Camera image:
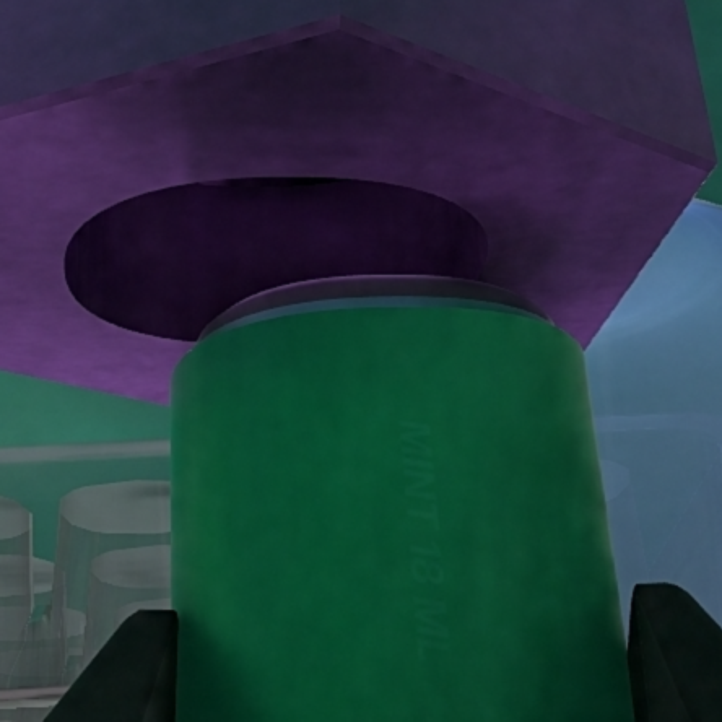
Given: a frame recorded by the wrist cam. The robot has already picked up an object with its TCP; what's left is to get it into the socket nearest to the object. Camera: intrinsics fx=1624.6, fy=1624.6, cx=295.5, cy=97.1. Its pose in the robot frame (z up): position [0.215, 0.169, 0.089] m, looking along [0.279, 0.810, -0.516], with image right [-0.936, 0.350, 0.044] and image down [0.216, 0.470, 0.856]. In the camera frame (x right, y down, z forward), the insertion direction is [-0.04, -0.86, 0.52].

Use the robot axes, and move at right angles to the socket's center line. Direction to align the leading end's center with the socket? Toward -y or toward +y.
-y
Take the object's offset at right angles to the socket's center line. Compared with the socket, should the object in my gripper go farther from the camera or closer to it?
It should go closer to the camera.
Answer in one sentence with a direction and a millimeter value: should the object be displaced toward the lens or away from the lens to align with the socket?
It should be displaced 4 mm toward the lens.
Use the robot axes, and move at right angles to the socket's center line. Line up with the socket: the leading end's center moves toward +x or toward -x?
+x
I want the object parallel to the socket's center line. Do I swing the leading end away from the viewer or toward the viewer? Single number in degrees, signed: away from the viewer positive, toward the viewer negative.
0
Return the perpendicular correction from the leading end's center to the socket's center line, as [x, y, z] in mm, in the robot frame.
[5.4, -5.7, 0.0]
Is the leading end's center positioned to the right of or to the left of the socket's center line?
Right
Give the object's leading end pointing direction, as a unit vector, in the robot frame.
[0.00, 0.00, -1.00]
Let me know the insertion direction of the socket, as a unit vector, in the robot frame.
[0.00, 0.00, -1.00]
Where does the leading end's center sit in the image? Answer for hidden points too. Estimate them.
(371, 327)
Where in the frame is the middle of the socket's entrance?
(276, 269)
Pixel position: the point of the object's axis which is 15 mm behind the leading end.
(386, 523)
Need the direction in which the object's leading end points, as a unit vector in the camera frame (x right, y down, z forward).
[-0.04, -0.86, 0.51]
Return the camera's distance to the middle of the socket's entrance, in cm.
12.3 cm
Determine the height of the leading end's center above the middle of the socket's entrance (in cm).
0.4
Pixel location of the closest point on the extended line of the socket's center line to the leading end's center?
(278, 313)
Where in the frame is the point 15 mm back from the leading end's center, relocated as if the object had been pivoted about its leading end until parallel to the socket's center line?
(386, 523)
